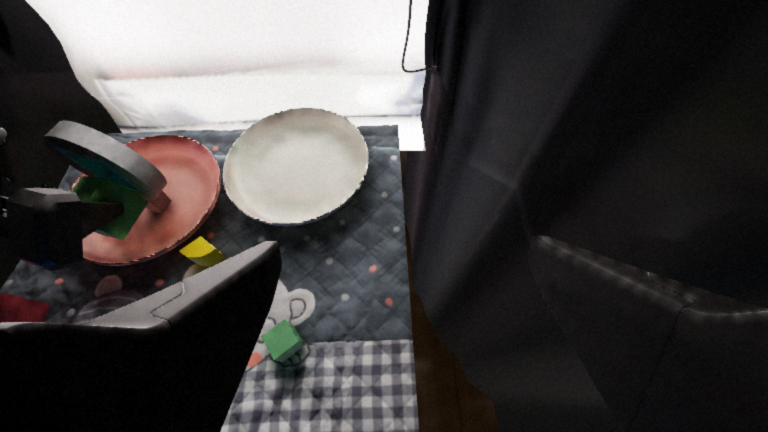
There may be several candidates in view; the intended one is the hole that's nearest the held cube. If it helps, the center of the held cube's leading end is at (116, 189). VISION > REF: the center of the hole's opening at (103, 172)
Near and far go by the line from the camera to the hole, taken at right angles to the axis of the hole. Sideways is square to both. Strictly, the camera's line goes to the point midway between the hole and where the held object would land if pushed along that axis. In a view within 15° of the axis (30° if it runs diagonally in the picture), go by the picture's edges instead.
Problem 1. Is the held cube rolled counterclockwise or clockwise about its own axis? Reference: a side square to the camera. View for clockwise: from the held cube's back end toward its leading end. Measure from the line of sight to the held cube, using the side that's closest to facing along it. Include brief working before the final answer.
Across its leading end, its midline runs from (93, 176) to (137, 200)
Square to the camera, that would run from (90, 177) to (140, 200)
So it's rolled about 21° clockwise
Final answer: clockwise
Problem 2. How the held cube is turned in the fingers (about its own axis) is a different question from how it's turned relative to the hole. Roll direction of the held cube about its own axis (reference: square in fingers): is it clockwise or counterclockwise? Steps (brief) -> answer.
Across its leading end, its midline runs from (93, 176) to (137, 200)
Square in the fingers, that would run from (95, 176) to (135, 199)
So it's rolled about 10° counterclockwise
Final answer: counterclockwise
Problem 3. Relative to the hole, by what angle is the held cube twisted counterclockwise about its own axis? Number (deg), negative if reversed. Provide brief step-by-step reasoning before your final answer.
Across its leading end, its midline runs from (93, 176) to (137, 200)
Matched to the hole, that would run from (98, 177) to (132, 199)
So it's rolled about 20° counterclockwise
Final answer: 20
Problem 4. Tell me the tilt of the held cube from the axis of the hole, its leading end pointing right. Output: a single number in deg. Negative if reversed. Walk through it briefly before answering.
Leading end at (116, 189)
10 mm back along its center line: (111, 196)
If it were straight, that would be at (110, 196)
The difference has a component of 0.6 px right
At about 1.1 px/mm, that's 0.6 / 1.1 = 0.5 mm
Its back end leans asin(0.5 / 10) = 3° that way, so its leading end points left
Final answer: -3
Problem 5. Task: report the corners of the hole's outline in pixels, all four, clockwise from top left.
(64, 152), (104, 163), (138, 190), (102, 180)
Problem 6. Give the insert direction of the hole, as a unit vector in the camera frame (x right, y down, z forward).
[0.30, -0.84, 0.45]
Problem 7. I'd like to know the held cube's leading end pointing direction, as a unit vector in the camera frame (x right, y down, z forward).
[0.29, -0.87, 0.39]
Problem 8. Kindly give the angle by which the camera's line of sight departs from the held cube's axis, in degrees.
80 deg
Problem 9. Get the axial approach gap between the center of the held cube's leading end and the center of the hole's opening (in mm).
6.9 mm
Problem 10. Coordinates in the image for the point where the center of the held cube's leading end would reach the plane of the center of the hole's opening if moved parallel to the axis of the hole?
(120, 184)
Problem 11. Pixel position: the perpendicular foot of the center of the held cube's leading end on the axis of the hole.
(98, 177)
